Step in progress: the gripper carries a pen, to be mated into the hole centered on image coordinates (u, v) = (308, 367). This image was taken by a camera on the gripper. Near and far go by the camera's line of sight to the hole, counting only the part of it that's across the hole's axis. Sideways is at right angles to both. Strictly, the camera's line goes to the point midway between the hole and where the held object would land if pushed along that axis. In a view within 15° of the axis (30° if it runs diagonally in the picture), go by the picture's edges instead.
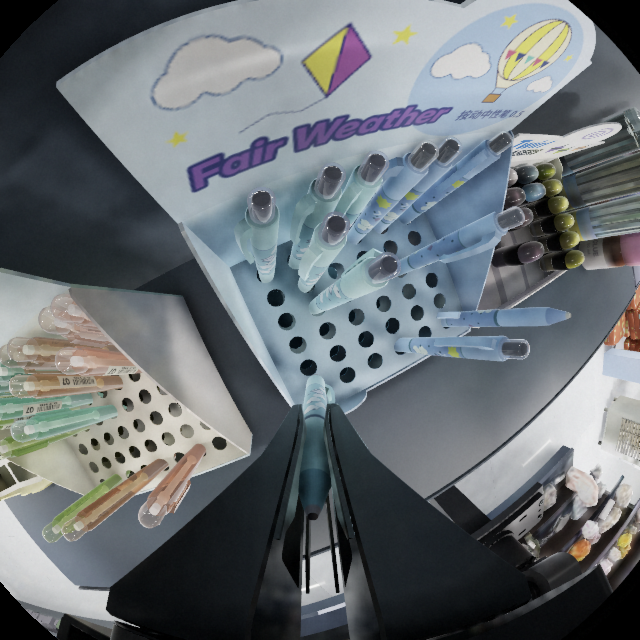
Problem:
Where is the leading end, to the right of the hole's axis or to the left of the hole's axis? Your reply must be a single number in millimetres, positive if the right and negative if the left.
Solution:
1
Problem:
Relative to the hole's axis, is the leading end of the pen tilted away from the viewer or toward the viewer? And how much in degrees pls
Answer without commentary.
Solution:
away, 7 degrees
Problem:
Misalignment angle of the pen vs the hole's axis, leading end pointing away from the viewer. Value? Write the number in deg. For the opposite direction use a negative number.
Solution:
7
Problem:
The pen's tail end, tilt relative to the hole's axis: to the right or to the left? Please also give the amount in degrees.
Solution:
left, 6 degrees
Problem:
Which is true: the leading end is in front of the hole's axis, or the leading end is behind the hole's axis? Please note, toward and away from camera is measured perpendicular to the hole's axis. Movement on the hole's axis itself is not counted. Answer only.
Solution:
behind
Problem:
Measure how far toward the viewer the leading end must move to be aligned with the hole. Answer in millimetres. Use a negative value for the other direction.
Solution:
9
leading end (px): (315,379)
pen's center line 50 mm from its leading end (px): (315,399)
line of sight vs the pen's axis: 12 degrees
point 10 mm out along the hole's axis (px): (310,371)
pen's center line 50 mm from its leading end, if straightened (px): (329,404)
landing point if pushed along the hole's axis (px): (315,378)
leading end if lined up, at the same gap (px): (308,368)
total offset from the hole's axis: 9 mm
